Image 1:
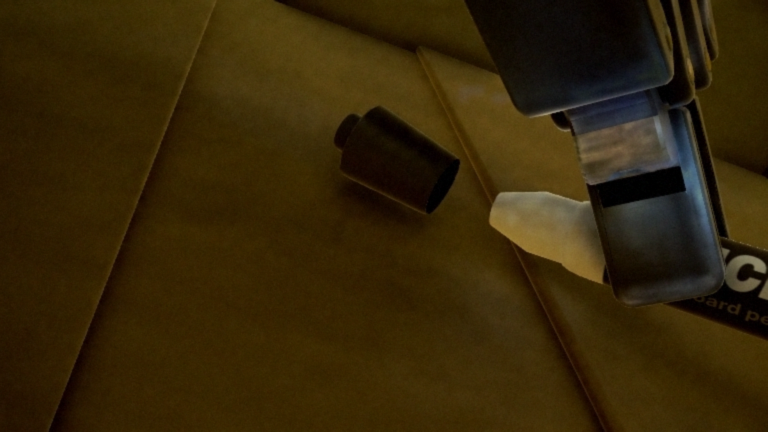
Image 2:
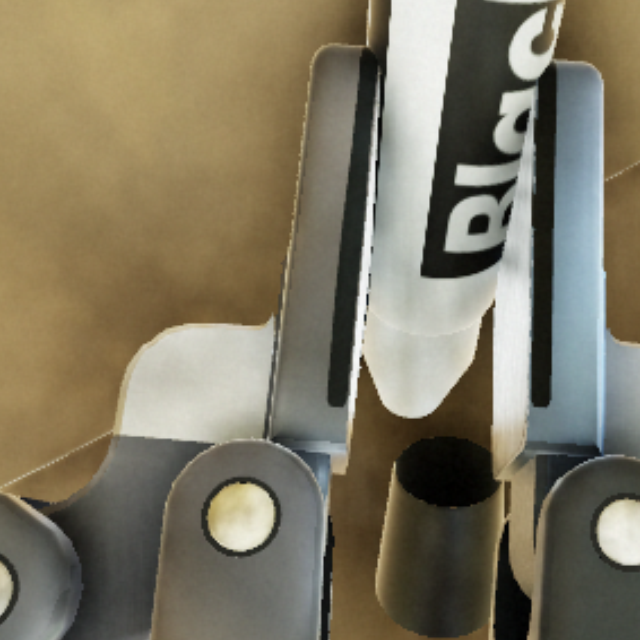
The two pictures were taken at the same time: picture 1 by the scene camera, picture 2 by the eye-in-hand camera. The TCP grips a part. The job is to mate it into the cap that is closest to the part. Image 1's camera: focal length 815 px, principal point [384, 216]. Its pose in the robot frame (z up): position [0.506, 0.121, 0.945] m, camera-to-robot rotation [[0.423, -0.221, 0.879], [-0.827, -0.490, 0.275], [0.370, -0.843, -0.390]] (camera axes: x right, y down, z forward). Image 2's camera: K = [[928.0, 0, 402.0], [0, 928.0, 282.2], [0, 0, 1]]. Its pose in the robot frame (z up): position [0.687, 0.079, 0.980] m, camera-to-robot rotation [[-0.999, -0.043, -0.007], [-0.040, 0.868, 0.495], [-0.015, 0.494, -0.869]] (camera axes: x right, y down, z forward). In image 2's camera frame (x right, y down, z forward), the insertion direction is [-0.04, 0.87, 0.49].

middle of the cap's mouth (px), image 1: [441, 186]
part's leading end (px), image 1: [496, 208]
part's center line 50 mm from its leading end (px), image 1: [716, 279]
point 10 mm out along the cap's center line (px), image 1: [478, 207]
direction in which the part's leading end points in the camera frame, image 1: [-0.87, -0.30, 0.40]
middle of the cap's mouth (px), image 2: [448, 471]
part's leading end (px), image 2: [410, 393]
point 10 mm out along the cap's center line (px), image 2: [453, 413]
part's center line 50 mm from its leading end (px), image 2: [458, 52]
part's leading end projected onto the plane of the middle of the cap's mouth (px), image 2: [406, 468]
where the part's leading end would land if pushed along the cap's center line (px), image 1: [450, 182]
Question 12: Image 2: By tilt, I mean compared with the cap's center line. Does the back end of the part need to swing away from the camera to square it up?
Yes
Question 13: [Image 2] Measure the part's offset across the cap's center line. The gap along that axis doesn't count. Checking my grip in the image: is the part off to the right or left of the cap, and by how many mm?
Left, 5.9 mm
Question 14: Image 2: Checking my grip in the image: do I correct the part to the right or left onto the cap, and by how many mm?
Right, 5.9 mm
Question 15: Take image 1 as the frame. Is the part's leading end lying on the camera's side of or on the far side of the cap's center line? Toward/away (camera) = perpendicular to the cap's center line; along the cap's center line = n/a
far side
